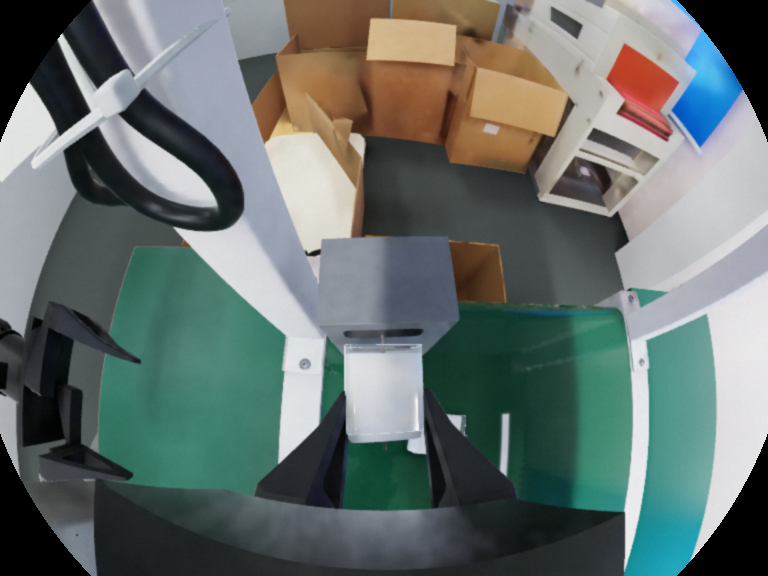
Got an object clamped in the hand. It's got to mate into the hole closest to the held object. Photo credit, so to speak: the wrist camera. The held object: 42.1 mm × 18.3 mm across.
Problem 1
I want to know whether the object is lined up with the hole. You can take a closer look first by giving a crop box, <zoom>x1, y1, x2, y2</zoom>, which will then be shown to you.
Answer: <zoom>270, 280, 480, 490</zoom>
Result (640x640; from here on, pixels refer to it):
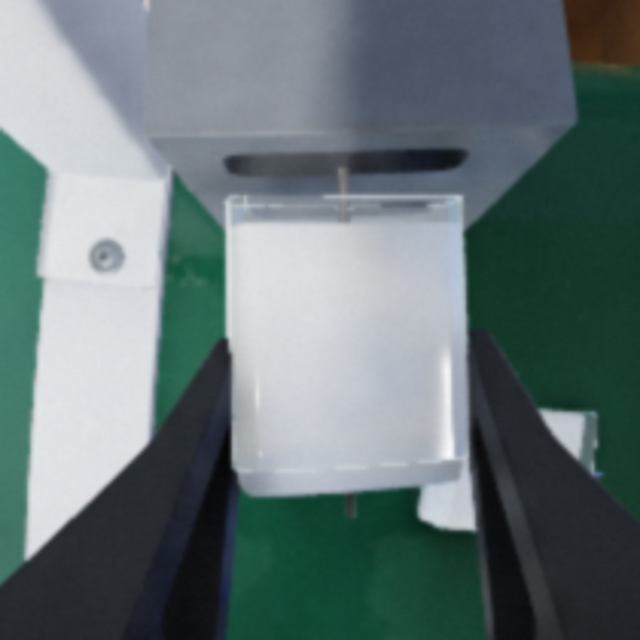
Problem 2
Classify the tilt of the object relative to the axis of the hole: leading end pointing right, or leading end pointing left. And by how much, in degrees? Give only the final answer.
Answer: Right, 1 degree
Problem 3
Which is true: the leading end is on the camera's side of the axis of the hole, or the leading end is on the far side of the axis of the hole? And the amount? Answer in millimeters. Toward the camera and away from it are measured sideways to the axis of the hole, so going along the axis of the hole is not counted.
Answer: Unclear from this view: somewhere between 1.0 mm to the camera's side and 11.0 mm to the far side. I'd look again from closer, or from another side.
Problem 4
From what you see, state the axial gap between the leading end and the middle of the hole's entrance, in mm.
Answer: 0.2 mm
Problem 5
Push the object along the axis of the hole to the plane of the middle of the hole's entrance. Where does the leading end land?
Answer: (343, 166)
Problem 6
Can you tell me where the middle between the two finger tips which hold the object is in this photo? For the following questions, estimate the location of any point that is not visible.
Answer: (352, 357)
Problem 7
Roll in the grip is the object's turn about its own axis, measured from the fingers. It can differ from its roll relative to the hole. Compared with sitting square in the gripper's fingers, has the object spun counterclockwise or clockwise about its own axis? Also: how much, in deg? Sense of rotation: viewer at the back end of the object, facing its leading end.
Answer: Clockwise, 15 degrees
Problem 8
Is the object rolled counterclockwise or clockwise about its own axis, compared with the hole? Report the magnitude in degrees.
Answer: Clockwise, 12 degrees
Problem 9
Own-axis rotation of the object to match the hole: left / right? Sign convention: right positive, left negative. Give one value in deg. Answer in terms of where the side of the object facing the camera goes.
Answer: -12
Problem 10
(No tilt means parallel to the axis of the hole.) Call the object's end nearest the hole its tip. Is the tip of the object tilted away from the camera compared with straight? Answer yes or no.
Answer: no
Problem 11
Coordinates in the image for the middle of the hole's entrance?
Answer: (345, 164)
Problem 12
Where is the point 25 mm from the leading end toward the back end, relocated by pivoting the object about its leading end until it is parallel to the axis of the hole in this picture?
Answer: (347, 305)
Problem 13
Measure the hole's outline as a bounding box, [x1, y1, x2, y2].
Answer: [222, 148, 468, 176]
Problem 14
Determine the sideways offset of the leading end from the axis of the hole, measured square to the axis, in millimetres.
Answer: 1.7 mm
